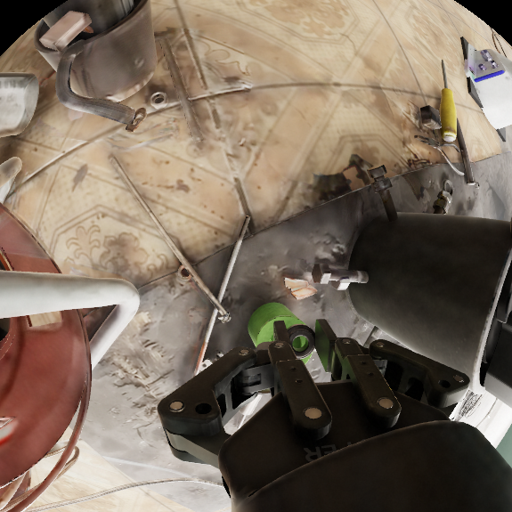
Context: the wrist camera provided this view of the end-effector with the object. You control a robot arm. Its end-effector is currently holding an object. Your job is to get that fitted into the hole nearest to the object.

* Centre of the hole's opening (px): (285, 345)
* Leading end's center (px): (298, 340)
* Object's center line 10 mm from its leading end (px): (300, 343)
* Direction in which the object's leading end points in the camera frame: [-0.02, -0.07, 1.00]
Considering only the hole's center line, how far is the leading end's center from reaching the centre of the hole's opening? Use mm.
Hard to tell from nearly end-on: about 0 to 21 mm. A side view would help.
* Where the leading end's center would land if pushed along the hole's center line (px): (295, 337)
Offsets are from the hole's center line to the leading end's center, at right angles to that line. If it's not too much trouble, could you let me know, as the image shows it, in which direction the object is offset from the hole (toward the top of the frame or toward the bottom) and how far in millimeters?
Toward the top of the frame, 5.8 mm
